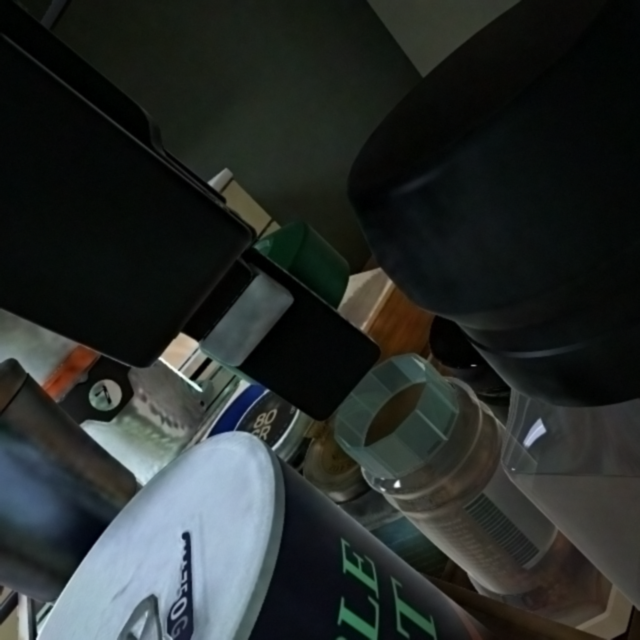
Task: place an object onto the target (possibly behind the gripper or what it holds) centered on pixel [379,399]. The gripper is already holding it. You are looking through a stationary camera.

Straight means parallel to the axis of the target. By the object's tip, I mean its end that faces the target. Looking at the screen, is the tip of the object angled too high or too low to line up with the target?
Too high
